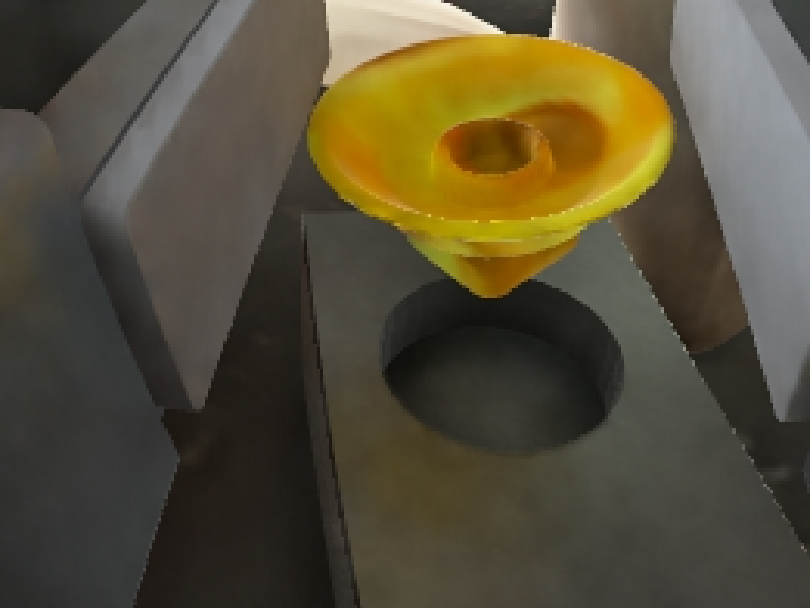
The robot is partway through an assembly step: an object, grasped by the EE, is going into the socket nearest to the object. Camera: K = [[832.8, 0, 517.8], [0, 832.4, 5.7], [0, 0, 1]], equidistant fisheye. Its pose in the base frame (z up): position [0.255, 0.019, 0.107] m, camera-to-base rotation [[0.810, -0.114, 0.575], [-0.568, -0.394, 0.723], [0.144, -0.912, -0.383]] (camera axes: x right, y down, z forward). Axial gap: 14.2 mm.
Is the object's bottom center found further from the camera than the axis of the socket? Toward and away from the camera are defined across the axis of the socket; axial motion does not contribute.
Yes
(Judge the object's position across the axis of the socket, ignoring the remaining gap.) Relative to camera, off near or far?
Far
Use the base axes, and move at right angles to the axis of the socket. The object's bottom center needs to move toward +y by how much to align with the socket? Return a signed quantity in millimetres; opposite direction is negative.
-4.8
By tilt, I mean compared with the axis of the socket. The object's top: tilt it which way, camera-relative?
Away from the camera.
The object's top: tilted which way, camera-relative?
Toward the camera.
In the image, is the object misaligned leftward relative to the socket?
Yes
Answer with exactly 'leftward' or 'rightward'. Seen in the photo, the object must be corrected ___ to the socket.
rightward
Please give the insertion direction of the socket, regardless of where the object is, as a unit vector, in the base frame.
[0.00, 0.00, -1.00]
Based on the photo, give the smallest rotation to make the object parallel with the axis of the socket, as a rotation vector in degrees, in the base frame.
[3, 7, 0]
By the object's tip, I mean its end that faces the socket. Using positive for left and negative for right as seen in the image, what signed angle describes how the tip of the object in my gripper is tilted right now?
-8°
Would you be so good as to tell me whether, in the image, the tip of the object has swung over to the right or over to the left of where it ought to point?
It has swung 8° over to the right.
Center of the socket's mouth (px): (502, 354)
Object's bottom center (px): (493, 241)
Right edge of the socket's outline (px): (625, 373)
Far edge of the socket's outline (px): (515, 275)
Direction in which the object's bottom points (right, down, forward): [-0.01, 0.91, 0.41]
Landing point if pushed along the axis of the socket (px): (478, 329)
